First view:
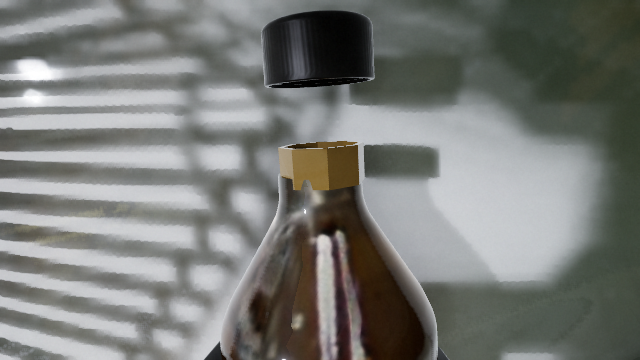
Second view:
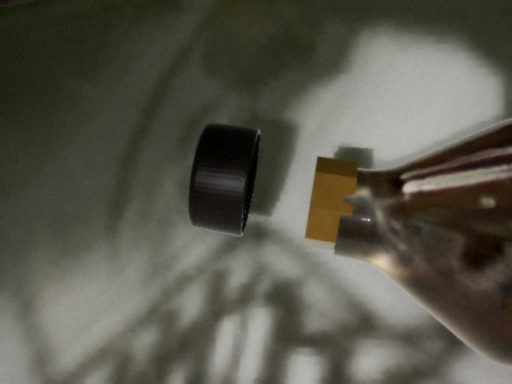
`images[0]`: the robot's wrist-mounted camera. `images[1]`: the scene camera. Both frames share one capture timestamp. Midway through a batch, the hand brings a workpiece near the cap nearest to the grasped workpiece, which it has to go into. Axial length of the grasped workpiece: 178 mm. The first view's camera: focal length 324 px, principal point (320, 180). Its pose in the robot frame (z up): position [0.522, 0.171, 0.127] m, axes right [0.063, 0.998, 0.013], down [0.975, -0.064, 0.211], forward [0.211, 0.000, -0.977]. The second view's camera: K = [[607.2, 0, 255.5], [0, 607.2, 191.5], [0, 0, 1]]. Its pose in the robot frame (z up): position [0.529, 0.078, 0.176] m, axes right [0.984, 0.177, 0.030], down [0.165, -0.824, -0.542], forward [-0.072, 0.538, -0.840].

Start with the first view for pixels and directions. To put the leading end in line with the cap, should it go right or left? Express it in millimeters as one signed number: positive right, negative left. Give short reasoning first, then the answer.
Leading end at (321, 143), cap at (319, 82)
Gap along the axis ≈ 17.5 mm
Pushed straight in, it lands at (317, 83)
Its miss has a component of 2.1 px left
Scale that way ≈ 3.49 px/mm
Offset = 2.1 / 3.49 = 0.6 mm
Answer: +0.6
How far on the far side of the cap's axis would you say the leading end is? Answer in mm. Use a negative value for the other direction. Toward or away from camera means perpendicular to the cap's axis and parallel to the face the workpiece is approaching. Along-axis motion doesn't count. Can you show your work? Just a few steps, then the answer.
The first view: leading end at (321, 143), cap at (319, 82)
The second view: leading end at (309, 201), cap at (250, 183)
Let g be the gap along the axis, d the offset away from the first view's camera, and s the offset to the right in the first view
s ≈ -0.6 mm
In the first view it looks 17.8 mm out along the axis: 1.0 g + 0.08 d = 17.8
In the second view it looks 2.3 mm across the axis (down is positive): 0.54 d - 0.84 s = 2.3
Solving: g = 17.5 mm, d = 3.3 mm
Answer: +3.3
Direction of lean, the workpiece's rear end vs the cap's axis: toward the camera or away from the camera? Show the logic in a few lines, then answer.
If it were straight, the workpiece would be seen about 96° from end-on
It's seen about 94° from end-on
Its rear end leans 96 - 94 = 2° toward the camera, so its leading end points away from the camera
Answer: Toward
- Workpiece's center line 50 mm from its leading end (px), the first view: (330, 296)
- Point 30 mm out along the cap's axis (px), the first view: (325, 186)
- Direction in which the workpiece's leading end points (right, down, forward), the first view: [-0.06, -0.98, -0.17]
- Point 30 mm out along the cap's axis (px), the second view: (355, 200)
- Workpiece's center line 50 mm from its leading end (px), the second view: (488, 227)
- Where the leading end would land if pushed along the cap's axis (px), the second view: (249, 191)
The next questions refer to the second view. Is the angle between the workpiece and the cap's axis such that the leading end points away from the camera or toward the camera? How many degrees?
Away, 2°
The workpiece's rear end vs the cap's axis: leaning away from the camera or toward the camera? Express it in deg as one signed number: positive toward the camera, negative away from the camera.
+2
